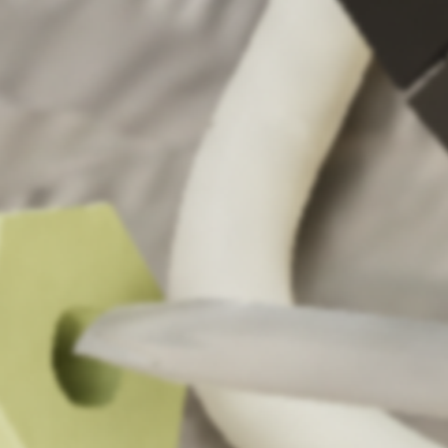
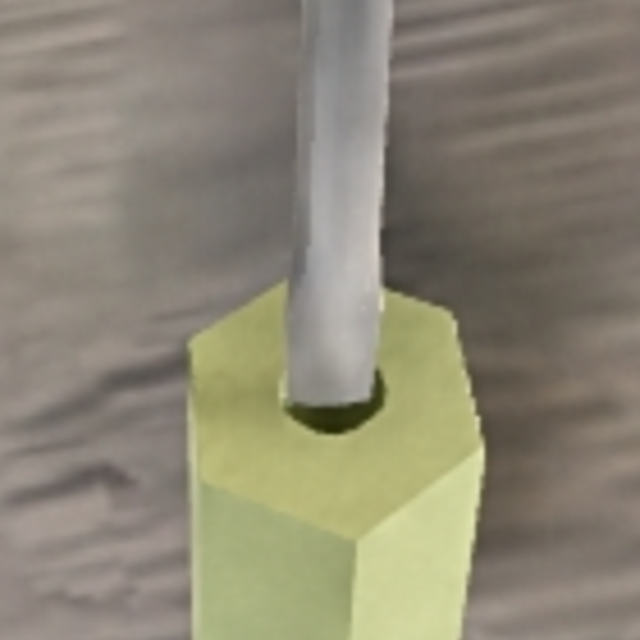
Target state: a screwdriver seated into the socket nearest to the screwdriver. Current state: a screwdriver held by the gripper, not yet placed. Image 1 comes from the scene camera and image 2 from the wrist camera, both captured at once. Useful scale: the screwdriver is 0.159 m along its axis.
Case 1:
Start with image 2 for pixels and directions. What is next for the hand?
Swing the screwdriver's rear end 18.6° toward the camera, pivoting on its leading end. Shift the screwdriver 0.16 cm away from the camera. Then push it straight in.
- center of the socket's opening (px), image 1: [87, 357]
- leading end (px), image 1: [94, 328]
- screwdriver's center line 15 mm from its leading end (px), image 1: [302, 353]
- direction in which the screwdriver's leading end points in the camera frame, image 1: [-0.86, -0.12, 0.50]
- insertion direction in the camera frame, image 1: [-0.78, 0.17, 0.61]
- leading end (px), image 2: [328, 400]
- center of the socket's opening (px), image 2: [332, 391]
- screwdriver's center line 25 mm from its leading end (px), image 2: [346, 57]
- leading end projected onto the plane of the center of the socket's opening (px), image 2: [328, 412]
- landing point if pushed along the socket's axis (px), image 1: [79, 332]
